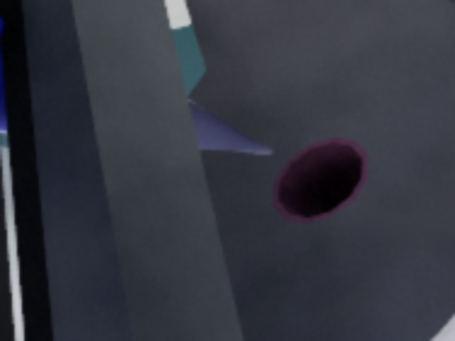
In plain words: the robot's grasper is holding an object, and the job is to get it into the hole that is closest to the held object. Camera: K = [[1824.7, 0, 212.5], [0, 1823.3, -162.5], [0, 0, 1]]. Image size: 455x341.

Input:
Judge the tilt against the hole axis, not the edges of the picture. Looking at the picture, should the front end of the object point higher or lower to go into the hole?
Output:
lower
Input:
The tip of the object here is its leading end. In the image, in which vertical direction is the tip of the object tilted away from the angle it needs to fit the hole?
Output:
Up
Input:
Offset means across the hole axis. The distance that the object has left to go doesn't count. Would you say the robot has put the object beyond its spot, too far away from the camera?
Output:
No
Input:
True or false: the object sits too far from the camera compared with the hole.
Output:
False
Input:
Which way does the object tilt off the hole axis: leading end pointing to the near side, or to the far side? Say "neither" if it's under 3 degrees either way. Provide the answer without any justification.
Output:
Far side
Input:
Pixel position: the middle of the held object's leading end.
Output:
(270, 151)
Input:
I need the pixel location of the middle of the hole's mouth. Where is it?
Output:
(320, 180)
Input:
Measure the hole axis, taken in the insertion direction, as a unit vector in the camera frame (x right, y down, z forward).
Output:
[0.59, 0.47, 0.65]
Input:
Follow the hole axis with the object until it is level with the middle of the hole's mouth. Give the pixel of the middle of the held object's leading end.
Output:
(338, 194)
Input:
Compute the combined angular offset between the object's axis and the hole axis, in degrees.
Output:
14 degrees
